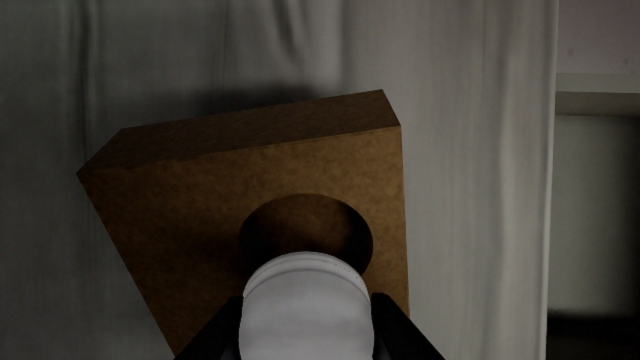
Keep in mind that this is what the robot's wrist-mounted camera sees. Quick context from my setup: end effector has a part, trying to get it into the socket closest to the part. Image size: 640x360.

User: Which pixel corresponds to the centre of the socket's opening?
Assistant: (305, 250)
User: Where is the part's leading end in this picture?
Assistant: (305, 303)
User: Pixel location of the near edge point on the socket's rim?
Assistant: (305, 193)
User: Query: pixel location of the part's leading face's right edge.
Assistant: (368, 303)
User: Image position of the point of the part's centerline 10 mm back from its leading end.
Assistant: (305, 333)
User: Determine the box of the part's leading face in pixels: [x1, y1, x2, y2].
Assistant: [242, 250, 368, 349]
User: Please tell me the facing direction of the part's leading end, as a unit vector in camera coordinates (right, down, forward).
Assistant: [-0.03, -0.41, 0.91]
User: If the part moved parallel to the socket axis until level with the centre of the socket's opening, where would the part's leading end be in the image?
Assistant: (306, 278)
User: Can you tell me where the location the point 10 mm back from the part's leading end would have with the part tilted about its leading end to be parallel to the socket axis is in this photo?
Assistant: (305, 336)
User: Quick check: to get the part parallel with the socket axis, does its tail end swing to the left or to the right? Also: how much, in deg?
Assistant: 0°
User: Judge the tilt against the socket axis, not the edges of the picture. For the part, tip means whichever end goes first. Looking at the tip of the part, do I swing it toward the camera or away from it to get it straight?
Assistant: Toward
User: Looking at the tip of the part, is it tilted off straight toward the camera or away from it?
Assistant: Away
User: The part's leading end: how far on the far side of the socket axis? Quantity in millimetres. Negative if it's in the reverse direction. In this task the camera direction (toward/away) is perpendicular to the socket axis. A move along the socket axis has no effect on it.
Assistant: 10
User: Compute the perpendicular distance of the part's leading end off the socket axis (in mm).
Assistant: 10 mm
